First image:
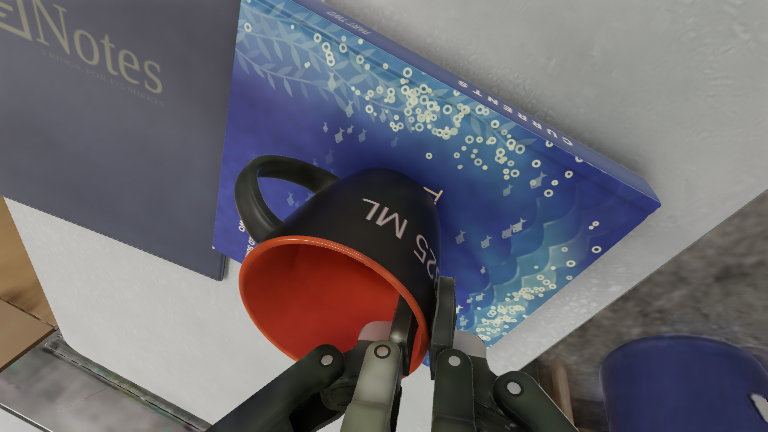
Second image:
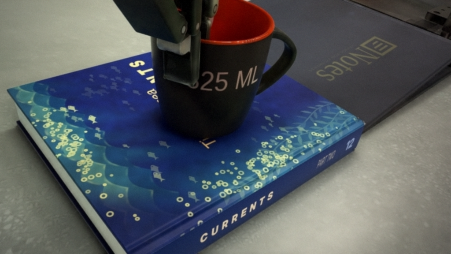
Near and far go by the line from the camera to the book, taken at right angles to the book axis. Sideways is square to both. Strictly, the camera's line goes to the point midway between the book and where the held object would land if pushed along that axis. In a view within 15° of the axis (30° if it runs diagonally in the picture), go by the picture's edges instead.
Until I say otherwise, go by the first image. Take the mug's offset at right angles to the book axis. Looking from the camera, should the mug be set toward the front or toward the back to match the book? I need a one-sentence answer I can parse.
It should be set toward the back.

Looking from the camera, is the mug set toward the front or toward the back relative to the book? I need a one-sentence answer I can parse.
It is set toward the front.

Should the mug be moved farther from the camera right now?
Yes
